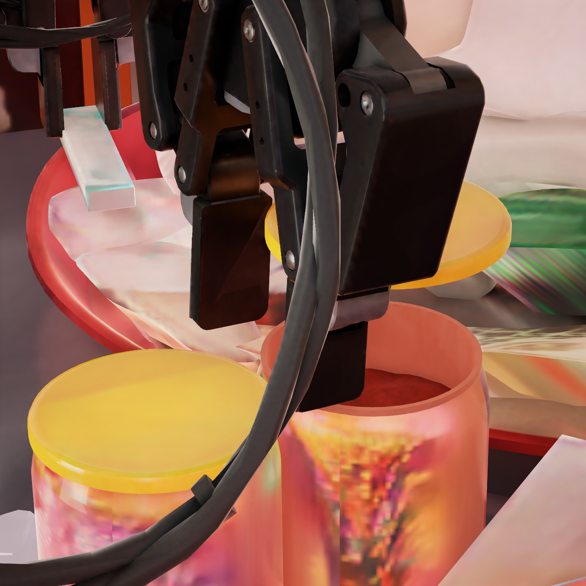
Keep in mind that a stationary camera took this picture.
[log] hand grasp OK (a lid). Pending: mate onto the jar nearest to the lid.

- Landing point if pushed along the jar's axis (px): [386, 348]
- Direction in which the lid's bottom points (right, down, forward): [0.02, 0.89, 0.46]
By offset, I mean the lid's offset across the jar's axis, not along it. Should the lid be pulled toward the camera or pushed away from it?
pulled
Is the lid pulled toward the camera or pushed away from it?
pushed
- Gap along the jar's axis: 35.9 mm
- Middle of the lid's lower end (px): [387, 232]
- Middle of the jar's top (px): [371, 352]
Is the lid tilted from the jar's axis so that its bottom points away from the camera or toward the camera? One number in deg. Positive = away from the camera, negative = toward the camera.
-1
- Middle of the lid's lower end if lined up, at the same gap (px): [371, 236]
